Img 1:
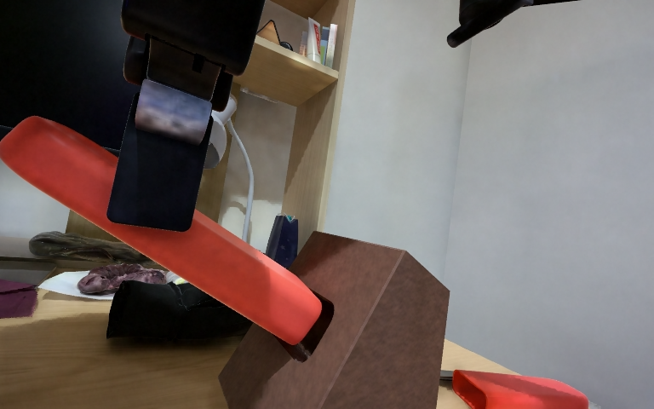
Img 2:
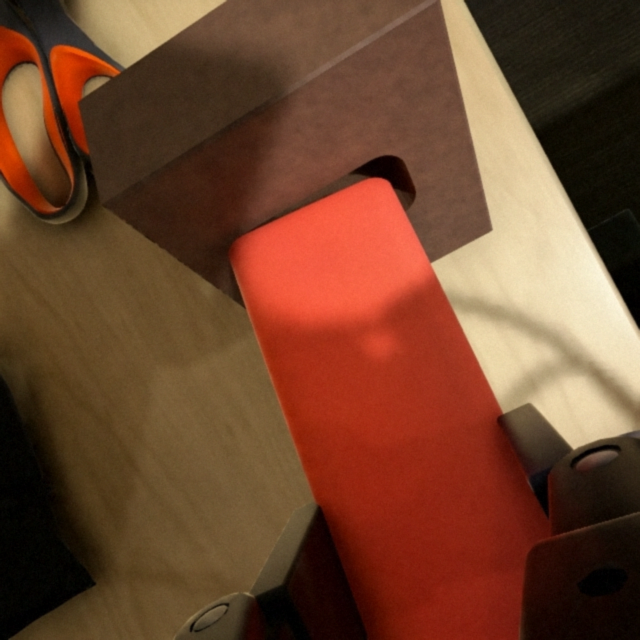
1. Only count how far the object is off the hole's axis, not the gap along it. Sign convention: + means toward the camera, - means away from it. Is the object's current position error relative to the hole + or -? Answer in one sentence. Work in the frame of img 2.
The error is +.
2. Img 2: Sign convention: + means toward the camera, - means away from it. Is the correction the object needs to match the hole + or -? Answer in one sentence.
The correction is -.
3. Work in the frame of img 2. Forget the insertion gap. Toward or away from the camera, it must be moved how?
Away from the camera
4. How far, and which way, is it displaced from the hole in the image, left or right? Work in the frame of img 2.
3 mm left
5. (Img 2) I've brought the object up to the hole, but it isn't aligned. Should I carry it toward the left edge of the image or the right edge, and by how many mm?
The right edge, 3 mm
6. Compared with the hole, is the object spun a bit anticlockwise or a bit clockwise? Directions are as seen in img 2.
clockwise
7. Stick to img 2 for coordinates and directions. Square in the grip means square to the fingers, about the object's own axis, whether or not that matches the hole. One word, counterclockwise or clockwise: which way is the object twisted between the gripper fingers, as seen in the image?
clockwise
